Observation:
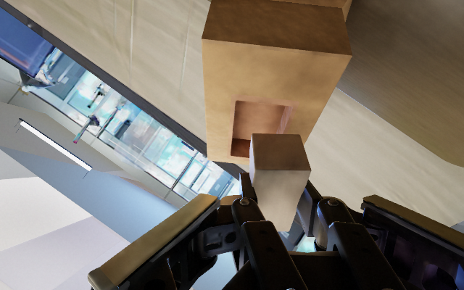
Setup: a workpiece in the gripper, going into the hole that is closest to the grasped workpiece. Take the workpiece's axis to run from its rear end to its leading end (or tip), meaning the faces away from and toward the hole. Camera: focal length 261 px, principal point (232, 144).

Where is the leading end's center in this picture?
(268, 168)

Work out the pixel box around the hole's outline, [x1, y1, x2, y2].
[230, 100, 293, 160]

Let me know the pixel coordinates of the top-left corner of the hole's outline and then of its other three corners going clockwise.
(235, 100), (293, 106), (272, 160), (230, 155)

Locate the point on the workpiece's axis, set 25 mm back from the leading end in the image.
(273, 199)

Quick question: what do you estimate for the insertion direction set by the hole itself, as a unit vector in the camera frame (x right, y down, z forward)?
[0.10, -0.84, 0.54]

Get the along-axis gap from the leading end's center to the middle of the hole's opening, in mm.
22 mm

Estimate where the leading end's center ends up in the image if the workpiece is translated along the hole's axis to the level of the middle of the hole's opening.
(269, 141)

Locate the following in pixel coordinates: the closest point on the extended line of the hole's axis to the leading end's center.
(255, 162)

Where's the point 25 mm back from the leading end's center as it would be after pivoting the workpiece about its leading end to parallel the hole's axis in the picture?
(267, 204)

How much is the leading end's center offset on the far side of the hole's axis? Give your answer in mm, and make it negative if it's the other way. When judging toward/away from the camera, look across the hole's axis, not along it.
7

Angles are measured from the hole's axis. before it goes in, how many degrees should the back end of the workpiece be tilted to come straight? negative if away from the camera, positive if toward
-14.7°

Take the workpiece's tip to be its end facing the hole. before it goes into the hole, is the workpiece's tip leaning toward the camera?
no

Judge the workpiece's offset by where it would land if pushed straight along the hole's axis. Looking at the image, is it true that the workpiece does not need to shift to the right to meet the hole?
Yes

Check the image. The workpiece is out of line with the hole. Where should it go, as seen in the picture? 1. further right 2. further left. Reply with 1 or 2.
2

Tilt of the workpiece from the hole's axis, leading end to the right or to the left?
left

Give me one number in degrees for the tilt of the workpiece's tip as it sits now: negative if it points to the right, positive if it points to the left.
+7.4°

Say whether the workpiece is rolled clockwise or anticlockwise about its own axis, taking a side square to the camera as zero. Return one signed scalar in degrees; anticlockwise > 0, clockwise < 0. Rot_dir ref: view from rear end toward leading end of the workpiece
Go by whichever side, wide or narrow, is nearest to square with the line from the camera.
-13.9

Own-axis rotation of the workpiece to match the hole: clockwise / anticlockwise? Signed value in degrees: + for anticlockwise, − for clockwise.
-1.4
